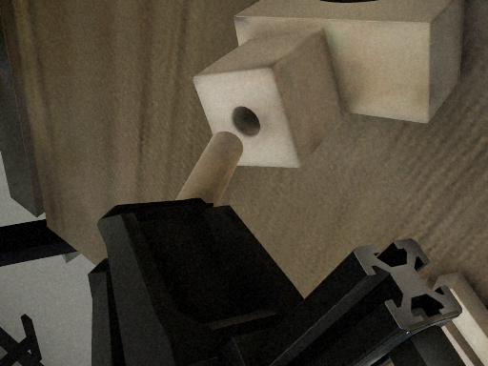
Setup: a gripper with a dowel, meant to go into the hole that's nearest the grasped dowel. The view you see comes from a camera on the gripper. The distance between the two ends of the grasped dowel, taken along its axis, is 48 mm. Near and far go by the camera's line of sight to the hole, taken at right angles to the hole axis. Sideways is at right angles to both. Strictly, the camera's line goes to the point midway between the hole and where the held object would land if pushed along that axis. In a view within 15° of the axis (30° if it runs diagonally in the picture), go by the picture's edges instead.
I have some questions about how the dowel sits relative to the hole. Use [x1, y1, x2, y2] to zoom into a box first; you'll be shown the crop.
[100, 60, 280, 240]
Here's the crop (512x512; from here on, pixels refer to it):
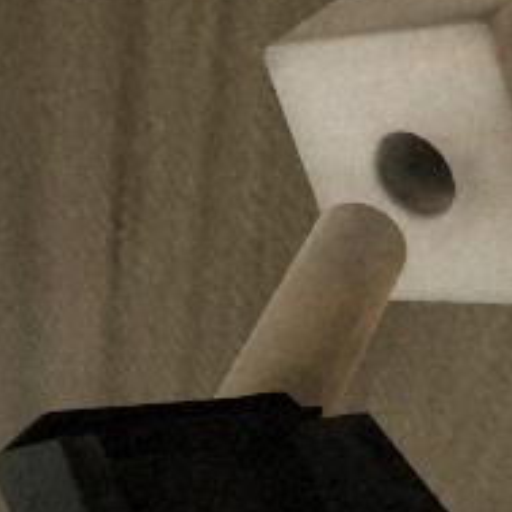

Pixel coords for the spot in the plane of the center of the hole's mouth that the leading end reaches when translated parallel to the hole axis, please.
(423, 189)

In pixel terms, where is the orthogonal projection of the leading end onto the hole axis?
(349, 229)

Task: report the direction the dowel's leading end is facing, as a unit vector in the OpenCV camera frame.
[0.25, -0.59, 0.77]

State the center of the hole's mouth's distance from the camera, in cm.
14.8 cm

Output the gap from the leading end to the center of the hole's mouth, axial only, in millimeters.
10.6 mm

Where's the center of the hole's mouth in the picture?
(412, 176)

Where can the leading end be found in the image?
(361, 242)

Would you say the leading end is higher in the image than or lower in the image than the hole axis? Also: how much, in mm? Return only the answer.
lower, 1.6 mm

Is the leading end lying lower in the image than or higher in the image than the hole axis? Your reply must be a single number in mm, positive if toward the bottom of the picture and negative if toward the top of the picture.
1.6

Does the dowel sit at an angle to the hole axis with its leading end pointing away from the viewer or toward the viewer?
away

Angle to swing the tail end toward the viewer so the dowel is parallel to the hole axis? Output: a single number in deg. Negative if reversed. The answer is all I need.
-15

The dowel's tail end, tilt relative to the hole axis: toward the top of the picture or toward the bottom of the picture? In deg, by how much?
down, 13°

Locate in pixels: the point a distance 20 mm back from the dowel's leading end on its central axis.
(295, 368)

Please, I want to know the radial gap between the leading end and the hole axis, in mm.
1.6 mm
